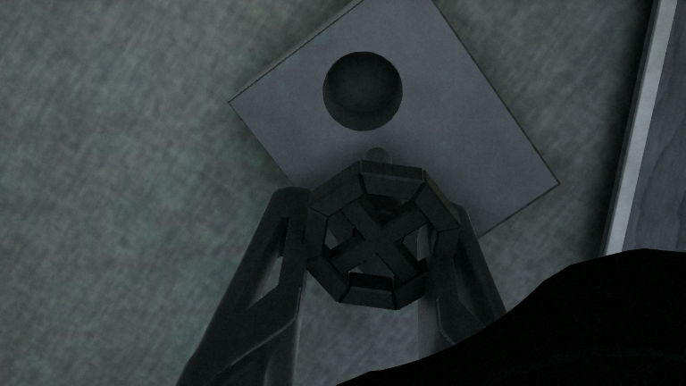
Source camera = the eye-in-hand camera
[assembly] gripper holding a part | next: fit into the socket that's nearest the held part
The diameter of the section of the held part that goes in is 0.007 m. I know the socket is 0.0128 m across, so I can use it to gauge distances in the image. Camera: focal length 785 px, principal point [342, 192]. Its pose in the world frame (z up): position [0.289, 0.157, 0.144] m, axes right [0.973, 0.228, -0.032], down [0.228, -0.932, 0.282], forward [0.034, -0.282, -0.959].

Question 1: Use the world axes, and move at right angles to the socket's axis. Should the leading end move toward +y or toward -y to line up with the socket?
+y
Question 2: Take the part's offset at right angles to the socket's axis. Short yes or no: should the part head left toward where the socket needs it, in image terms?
Yes
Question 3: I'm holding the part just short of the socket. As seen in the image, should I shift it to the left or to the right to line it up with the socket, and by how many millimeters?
To the left, 2.5 mm
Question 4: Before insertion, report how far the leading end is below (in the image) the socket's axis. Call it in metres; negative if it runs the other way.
+0.0095
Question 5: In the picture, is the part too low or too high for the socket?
It's too low in the picture.
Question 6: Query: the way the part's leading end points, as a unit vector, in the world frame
[-0.05, 0.19, -0.98]
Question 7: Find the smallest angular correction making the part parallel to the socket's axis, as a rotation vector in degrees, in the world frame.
[-11, -3, 0]
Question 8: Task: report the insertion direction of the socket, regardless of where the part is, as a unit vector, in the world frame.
[0.00, 0.00, -1.00]
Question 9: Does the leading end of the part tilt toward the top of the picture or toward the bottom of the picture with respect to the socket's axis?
Up
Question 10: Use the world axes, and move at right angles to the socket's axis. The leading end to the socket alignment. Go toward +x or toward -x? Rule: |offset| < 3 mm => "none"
-x
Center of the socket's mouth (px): [362, 91]
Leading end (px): [377, 153]
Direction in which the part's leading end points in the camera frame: [0.03, -0.47, 0.88]
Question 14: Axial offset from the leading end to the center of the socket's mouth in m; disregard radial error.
Hard to tell when looking along the axis: about 0.0000 to 0.0130 m. A side view would help.
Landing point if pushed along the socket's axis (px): [377, 150]
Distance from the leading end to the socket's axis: 0.0098 m
